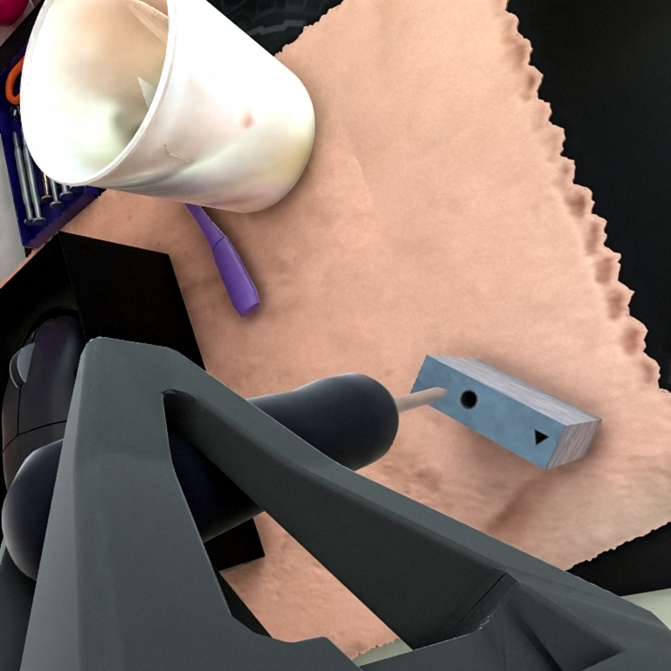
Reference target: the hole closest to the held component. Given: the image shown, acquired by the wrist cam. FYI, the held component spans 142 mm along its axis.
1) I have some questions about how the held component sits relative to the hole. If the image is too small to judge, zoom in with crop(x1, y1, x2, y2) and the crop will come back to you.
crop(370, 350, 480, 460)
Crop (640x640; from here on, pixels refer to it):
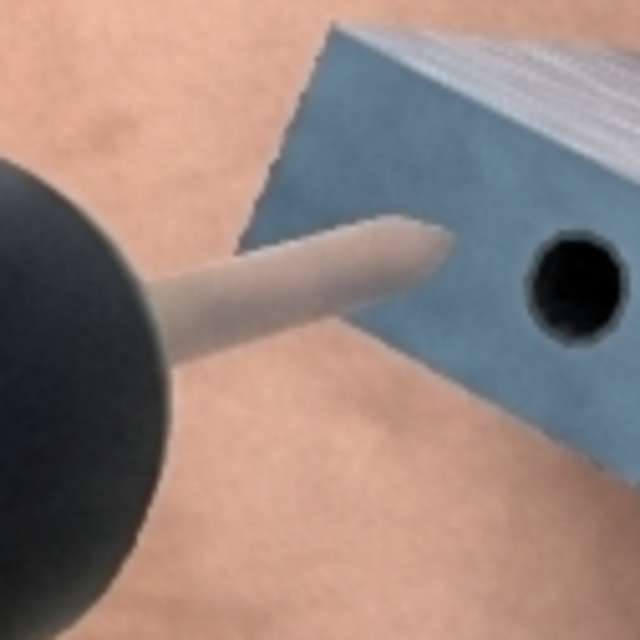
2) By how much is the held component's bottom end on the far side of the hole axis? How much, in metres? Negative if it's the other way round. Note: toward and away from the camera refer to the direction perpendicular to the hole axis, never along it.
+0.002
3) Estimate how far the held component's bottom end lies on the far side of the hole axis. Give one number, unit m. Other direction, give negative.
+0.002
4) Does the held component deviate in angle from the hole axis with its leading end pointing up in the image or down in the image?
Up
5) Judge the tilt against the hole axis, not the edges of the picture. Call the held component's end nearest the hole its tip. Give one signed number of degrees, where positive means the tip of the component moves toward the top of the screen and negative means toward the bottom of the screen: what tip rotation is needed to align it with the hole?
-6
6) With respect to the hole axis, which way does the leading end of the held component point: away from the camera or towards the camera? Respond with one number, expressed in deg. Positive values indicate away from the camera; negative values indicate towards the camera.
+5
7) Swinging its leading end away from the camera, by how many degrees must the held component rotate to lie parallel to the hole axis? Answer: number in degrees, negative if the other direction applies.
-5
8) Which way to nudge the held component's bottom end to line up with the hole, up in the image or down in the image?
Down
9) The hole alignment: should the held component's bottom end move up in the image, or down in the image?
Down
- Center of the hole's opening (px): (577, 287)
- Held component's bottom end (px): (445, 239)
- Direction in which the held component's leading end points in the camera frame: [0.49, -0.04, 0.87]
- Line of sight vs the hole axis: 23°
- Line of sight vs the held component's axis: 21°
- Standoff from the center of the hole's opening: 0.013 m
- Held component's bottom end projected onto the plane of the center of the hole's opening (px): (549, 238)
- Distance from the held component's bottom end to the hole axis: 0.003 m
